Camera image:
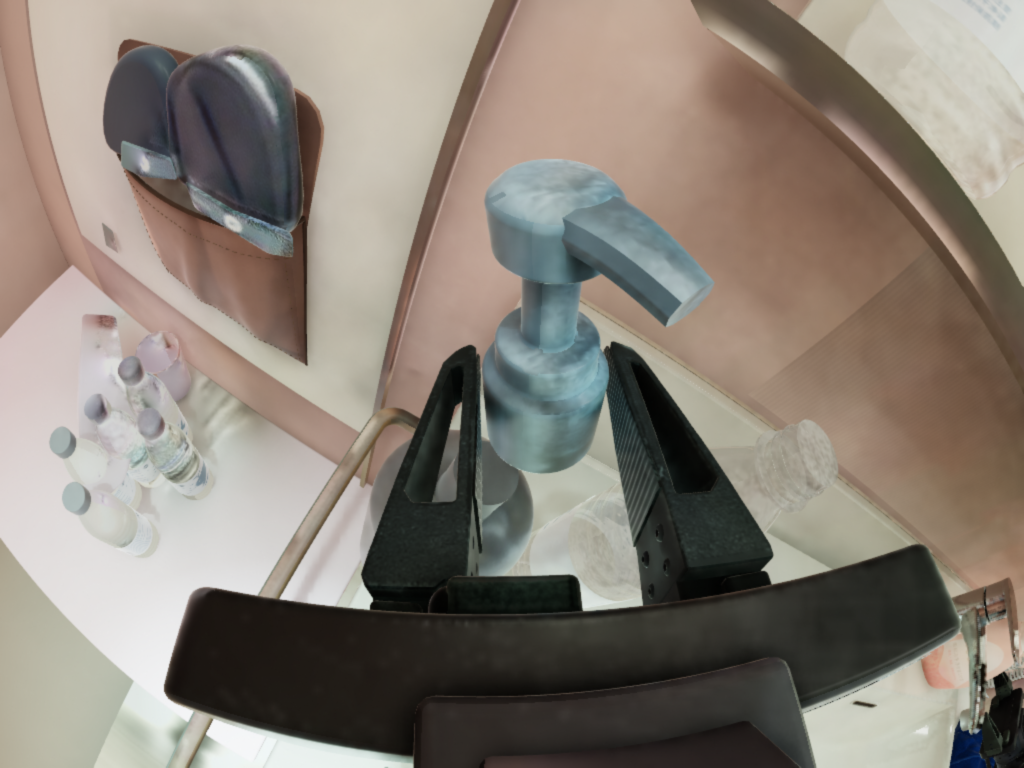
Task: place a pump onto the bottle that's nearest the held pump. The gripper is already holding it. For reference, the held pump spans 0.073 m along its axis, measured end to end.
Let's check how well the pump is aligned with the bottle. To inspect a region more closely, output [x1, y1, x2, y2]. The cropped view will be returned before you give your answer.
[450, 100, 920, 570]
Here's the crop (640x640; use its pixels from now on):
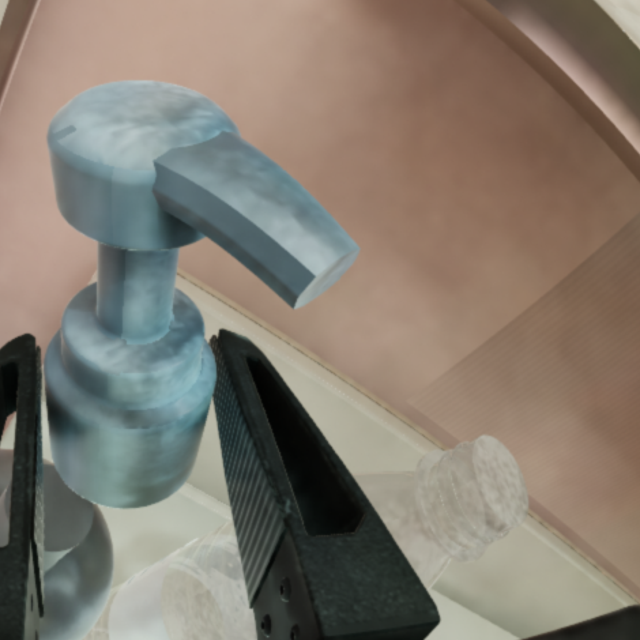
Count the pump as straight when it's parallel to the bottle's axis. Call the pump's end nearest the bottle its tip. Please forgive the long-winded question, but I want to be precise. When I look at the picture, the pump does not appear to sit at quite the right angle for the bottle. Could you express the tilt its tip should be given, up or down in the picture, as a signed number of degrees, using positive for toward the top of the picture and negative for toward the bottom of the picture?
+7.3°
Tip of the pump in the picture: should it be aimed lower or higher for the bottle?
higher
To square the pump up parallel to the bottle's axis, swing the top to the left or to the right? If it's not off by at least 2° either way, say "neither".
right
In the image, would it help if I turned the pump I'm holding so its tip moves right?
No
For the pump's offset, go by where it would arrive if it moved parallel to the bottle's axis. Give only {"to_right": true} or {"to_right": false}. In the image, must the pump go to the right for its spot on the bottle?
{"to_right": false}
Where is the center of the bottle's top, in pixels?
(49, 507)
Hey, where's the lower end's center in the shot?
(124, 446)
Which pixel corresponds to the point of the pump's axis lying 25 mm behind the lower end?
(130, 363)
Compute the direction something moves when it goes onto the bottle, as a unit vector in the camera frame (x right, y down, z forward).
[-0.35, 0.50, 0.79]
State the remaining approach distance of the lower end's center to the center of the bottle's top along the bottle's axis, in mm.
39 mm
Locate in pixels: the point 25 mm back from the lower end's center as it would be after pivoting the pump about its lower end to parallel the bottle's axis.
(182, 384)
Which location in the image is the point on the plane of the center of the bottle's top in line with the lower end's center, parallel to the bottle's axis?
(63, 509)
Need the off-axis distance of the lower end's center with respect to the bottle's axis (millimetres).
4 mm
